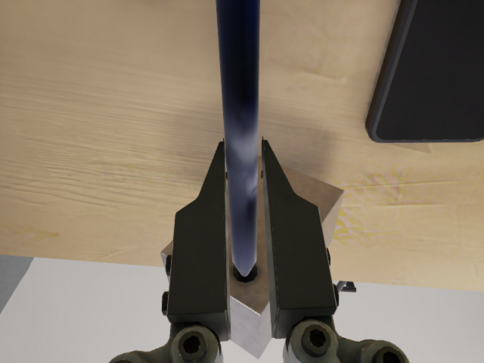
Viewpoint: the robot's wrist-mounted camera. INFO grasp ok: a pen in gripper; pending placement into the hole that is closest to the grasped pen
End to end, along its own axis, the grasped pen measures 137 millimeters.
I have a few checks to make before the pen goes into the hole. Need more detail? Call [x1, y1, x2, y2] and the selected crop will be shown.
[200, 240, 310, 350]
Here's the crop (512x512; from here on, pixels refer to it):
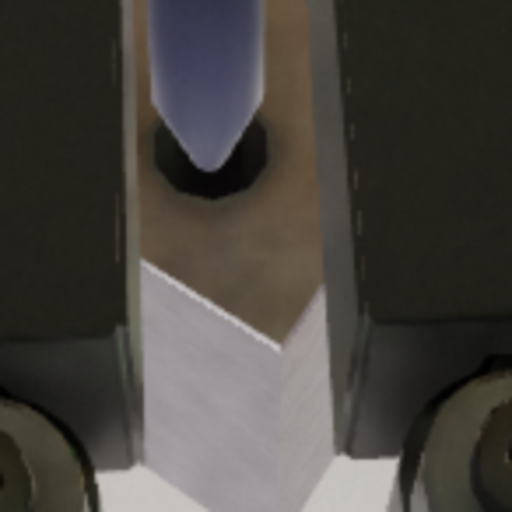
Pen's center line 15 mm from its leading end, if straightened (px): (207,70)
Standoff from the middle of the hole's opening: 7 mm
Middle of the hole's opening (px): (211,147)
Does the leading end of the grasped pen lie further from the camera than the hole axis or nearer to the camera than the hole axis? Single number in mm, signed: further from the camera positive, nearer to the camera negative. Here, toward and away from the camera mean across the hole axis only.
-5
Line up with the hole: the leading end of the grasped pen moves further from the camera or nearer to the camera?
Further
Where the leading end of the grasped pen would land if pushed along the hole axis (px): (209,193)
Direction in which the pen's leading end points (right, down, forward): [0.02, 0.73, 0.68]
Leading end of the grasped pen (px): (209,157)
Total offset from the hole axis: 5 mm
